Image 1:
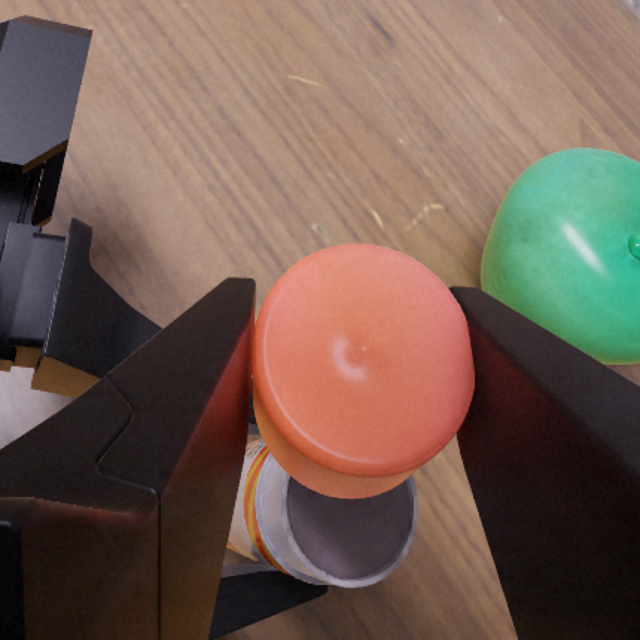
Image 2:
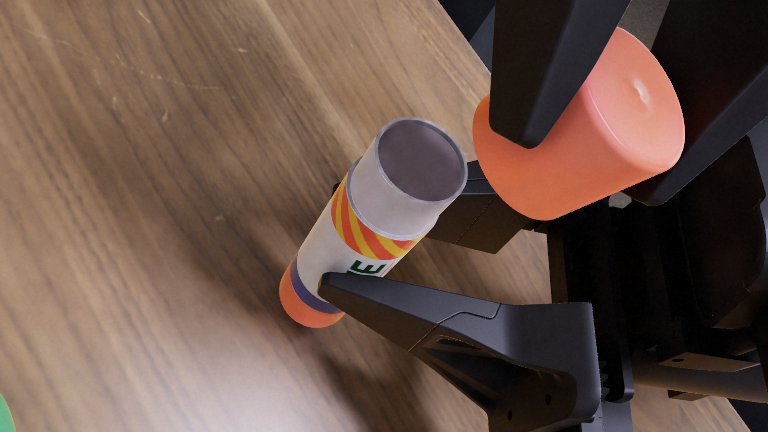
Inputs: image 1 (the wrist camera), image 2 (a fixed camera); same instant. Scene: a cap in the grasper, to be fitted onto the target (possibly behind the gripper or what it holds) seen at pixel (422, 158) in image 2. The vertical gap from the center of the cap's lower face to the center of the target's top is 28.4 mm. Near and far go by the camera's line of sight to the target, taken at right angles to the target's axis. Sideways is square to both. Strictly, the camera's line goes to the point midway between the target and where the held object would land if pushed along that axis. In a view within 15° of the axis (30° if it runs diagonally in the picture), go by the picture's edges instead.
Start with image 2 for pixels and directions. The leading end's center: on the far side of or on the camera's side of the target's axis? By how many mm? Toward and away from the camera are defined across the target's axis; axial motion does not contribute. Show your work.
Image 2: leading end at [526, 153], target at [422, 158]
Image 1: leading end at [346, 391], target at [351, 501]
Let g be the gap along the axis, d the offset away from image 2's camera, and s the offset to the right in image 2
s ≈ 15.7 mm
In image 2 it looks 13.2 mm out along the axis: 0.66 g + 0.75 d - 0.06 s = 13.2
In image 1 it looks -0.7 mm out along the axis: 0.29 g - 0.54 d - 0.79 s = -0.7
Solving: g = 28.6 mm, d = -6.3 mm
=> Camera's side, 6.3 mm

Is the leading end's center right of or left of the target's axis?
Right
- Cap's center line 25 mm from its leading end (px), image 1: [365, 347]
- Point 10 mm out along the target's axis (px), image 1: [369, 502]
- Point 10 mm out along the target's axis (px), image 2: [440, 135]
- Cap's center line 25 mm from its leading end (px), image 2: [637, 91]
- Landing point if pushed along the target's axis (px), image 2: [458, 218]
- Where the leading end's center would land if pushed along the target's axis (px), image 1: [300, 408]
